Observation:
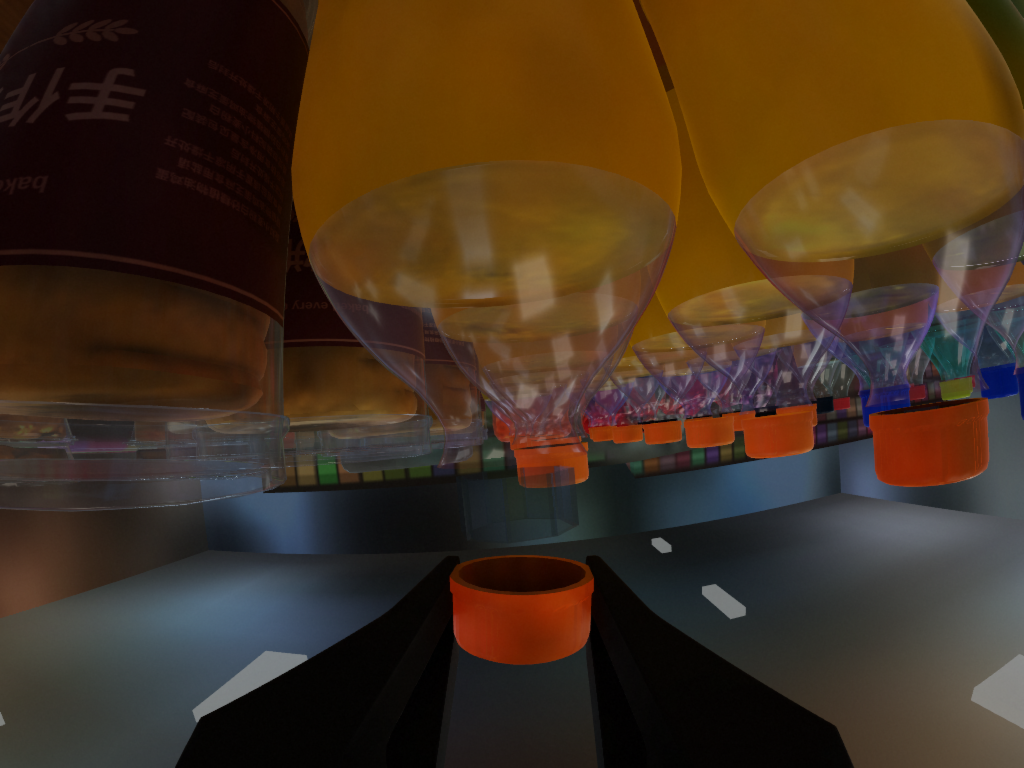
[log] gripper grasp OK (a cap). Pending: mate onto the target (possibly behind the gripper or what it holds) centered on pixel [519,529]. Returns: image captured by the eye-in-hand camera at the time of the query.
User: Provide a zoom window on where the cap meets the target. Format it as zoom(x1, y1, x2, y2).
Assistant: zoom(340, 430, 580, 670)
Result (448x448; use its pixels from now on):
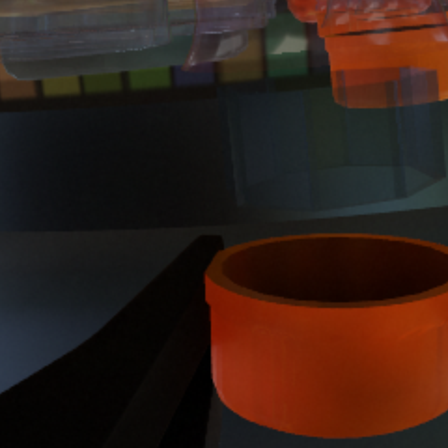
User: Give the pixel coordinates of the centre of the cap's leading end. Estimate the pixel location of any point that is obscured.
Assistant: (339, 265)
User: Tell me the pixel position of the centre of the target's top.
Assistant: (334, 185)
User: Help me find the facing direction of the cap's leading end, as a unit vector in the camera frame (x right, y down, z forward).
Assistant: [0.00, -0.99, 0.11]
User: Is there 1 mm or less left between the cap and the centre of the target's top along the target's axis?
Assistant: No
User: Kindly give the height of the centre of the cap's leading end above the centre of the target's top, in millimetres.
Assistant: 9.3
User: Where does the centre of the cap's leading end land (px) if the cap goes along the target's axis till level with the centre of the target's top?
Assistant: (332, 189)
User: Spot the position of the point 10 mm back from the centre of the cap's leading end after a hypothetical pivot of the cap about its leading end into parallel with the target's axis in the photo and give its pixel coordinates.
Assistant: (347, 343)
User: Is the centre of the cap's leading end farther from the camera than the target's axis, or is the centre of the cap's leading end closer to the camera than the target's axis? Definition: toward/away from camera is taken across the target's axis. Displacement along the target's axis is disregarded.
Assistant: Closer
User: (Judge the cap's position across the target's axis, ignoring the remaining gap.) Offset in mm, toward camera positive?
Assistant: 2.5 mm
